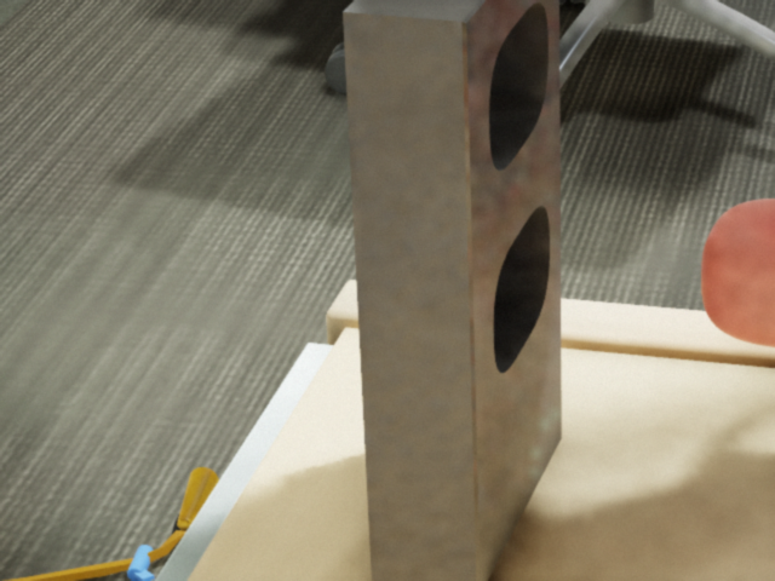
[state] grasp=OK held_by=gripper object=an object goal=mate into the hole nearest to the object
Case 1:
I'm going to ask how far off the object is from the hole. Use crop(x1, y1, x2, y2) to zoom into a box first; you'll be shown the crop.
crop(305, 20, 775, 490)
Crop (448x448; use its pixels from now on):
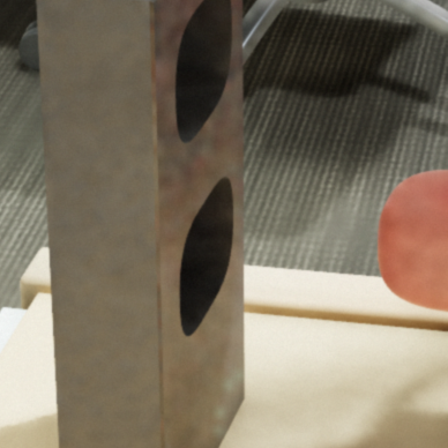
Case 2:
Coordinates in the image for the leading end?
[380, 231]
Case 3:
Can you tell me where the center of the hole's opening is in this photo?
[207, 255]
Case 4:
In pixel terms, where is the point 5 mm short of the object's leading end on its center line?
[405, 234]
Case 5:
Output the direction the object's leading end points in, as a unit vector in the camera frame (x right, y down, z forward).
[-0.95, -0.11, 0.30]
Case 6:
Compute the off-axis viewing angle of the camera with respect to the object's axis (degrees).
80
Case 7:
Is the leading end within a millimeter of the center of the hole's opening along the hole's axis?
no
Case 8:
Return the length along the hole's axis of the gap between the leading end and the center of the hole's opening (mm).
35.0
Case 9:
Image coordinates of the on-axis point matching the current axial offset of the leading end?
[380, 275]
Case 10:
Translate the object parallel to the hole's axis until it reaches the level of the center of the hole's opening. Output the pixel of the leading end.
[205, 212]
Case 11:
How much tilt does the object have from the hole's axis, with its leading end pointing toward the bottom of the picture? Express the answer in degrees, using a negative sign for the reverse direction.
0
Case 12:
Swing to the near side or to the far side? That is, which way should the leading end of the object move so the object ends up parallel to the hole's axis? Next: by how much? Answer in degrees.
0°
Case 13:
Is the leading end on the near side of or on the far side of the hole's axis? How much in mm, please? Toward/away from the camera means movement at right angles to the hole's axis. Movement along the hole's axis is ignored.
5.8 mm to the near side
